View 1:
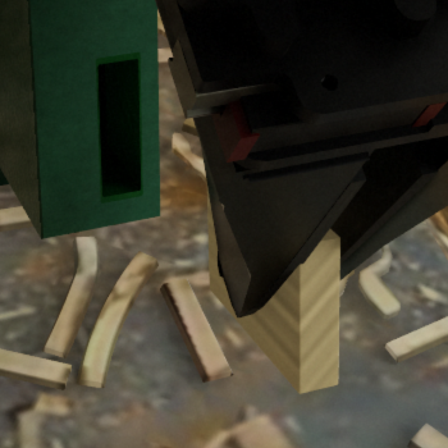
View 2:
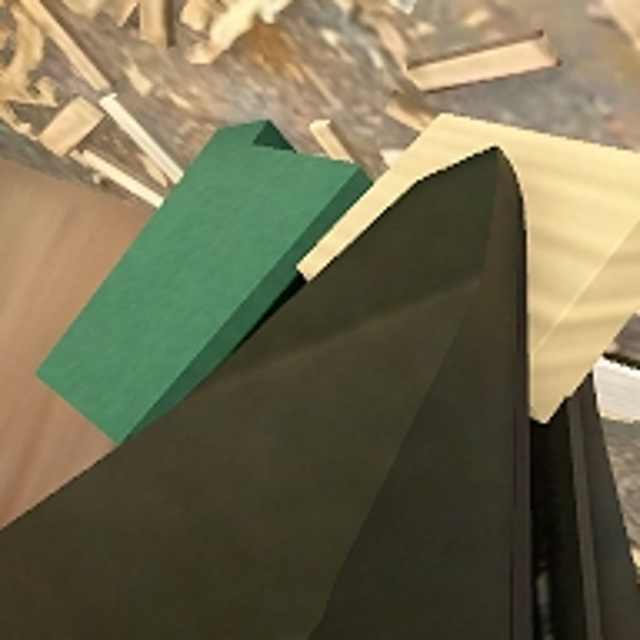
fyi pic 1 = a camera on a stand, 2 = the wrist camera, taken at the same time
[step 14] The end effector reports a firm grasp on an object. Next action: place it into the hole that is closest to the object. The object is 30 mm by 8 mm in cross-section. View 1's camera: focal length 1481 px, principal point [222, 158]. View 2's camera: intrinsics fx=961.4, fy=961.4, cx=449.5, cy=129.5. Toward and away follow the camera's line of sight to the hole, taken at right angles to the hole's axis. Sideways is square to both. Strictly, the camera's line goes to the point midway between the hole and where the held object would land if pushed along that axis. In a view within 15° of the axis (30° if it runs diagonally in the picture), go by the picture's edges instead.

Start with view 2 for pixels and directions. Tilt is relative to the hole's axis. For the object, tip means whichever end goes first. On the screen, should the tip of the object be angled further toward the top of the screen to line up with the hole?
No
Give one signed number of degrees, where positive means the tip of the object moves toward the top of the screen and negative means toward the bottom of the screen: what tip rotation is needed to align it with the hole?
-4
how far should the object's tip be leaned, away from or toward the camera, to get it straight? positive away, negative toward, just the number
-2°
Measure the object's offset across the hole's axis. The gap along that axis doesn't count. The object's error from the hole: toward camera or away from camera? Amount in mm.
Toward camera, 7.4 mm.
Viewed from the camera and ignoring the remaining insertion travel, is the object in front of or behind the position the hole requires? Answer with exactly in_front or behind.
in_front
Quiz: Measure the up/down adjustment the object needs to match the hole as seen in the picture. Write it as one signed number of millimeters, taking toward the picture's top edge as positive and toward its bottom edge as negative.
-17.6 mm
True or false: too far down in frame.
False
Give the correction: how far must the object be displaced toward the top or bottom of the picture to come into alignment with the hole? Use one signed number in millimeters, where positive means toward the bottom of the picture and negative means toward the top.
+17.6 mm
